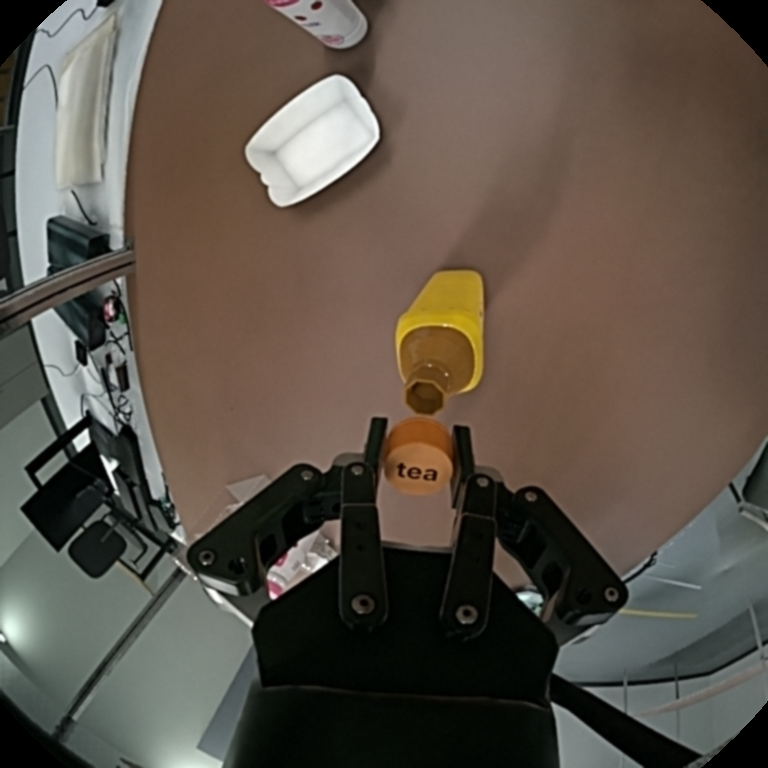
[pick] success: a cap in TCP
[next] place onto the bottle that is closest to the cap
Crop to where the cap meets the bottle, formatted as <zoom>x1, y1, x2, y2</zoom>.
<zoom>360, 300, 530, 470</zoom>
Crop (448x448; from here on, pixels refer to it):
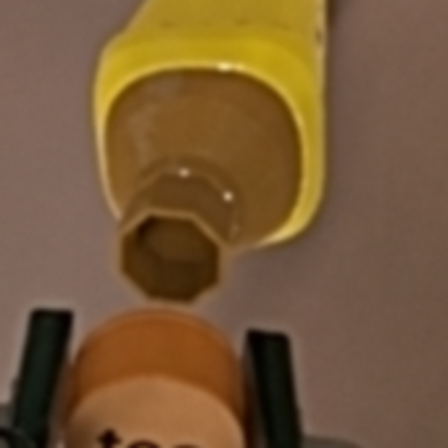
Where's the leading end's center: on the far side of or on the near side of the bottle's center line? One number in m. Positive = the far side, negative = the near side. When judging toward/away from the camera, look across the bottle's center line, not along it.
0.0014
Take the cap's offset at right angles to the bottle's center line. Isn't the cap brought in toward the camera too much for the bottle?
No
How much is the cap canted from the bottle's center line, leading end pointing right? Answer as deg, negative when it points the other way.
-9
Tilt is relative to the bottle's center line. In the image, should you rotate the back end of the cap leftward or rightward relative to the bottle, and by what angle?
Leftward, 9°
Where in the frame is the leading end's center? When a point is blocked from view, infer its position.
(156, 376)
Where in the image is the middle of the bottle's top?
(170, 259)
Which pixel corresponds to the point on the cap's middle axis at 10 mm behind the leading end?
(154, 410)
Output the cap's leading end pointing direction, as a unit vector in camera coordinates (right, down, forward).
[0.11, -0.46, 0.88]
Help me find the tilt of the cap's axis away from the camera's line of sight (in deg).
37
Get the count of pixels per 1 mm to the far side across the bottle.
3.9
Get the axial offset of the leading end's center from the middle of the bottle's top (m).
0.0357
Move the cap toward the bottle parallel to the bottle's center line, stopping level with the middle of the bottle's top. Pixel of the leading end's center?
(188, 271)
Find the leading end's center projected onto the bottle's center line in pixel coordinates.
(134, 362)
